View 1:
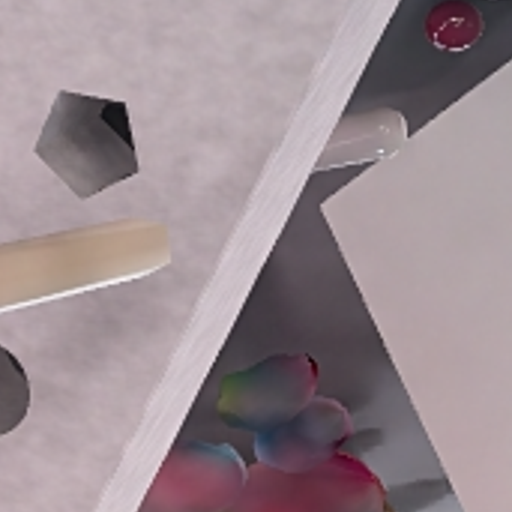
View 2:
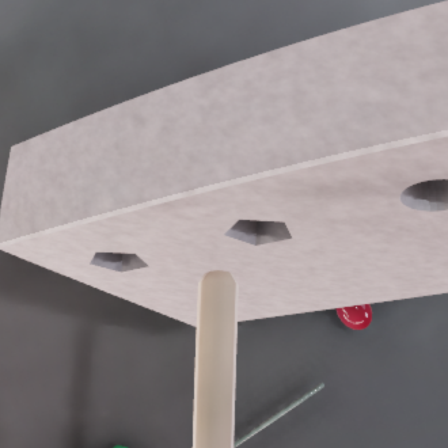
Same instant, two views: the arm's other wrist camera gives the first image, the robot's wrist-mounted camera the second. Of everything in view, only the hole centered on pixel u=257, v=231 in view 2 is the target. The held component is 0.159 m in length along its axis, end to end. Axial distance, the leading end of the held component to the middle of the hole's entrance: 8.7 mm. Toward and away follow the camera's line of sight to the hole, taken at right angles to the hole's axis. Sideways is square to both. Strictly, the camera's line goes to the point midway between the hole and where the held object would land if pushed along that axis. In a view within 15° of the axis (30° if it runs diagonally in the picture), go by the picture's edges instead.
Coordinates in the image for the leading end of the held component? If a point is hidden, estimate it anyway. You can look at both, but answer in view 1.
[156, 245]
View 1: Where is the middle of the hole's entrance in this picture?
[92, 146]
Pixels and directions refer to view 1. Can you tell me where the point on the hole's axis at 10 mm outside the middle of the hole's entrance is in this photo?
[40, 173]
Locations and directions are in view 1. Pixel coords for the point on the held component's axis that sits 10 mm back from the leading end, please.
[95, 260]
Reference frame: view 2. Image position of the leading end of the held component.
[218, 269]
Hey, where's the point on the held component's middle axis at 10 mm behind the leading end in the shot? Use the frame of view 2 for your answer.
[214, 357]
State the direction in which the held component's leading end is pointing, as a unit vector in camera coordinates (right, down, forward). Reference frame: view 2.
[0.03, -0.99, 0.13]
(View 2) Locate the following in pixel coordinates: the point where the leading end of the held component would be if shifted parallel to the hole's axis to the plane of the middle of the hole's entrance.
[220, 200]
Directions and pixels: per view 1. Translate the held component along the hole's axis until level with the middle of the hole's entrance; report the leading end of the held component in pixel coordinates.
[197, 218]
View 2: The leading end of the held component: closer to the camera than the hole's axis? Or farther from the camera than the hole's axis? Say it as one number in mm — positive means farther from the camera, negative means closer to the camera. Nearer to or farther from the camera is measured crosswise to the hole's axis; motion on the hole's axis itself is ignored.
-9
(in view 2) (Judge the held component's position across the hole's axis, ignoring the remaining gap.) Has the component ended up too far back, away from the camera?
No
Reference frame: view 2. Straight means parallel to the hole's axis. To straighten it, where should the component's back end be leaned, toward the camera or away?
It should be leaned toward the camera.
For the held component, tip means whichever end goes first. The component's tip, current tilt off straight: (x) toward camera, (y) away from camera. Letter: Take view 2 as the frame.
x
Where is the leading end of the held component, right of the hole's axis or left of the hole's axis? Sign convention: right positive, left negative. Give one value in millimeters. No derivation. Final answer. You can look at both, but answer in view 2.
-5
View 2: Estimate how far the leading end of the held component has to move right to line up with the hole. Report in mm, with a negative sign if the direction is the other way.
5
